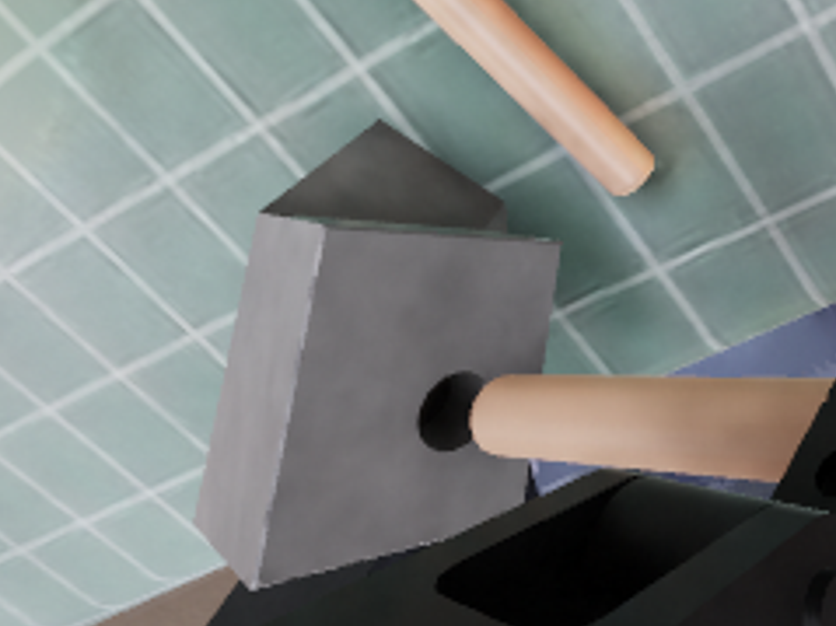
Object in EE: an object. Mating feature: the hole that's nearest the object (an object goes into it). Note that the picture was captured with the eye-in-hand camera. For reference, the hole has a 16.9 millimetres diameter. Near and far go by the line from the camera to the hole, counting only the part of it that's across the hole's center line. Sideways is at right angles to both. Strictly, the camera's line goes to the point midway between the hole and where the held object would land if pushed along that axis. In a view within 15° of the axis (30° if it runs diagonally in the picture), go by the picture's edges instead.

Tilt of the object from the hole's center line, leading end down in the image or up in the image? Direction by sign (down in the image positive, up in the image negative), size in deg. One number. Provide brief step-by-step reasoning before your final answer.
Leading end at (495, 413)
50 mm back along its center line: (679, 423)
If it were straight, that would be at (656, 482)
The difference has a component of 63.9 px up in the image
At about 6.36 px/mm, that's 63.9 / 6.36 = 10.0 mm
Its rear end leans asin(10.0 / 50) = 12° that way, so its leading end points down in the image
Answer: 12
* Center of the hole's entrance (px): (456, 411)
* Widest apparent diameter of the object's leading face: 75 px
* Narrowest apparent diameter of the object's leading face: 55 px
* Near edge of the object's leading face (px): (469, 401)
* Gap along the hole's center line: 12.3 mm
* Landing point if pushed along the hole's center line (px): (465, 400)
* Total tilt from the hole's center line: 12°
